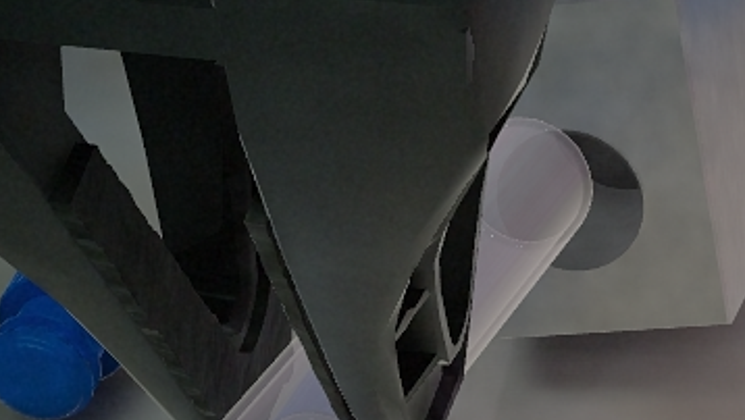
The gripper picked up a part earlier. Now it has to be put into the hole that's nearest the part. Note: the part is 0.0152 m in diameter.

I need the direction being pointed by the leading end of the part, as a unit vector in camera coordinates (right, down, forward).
[0.19, -0.36, 0.91]
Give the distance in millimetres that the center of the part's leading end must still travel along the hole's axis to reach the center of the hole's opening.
7.9 mm
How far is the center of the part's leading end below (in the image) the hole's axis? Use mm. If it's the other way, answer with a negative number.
-4.9
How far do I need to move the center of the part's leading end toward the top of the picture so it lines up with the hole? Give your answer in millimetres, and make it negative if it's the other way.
-4.9
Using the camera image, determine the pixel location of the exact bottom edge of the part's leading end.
(526, 248)
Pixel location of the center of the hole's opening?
(569, 200)
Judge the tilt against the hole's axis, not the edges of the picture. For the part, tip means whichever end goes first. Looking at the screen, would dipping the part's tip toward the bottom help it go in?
No
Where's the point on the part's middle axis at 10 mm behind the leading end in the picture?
(501, 212)
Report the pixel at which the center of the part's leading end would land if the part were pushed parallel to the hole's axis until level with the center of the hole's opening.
(542, 157)
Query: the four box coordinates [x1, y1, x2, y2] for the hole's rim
[496, 130, 643, 270]
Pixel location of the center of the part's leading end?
(525, 183)
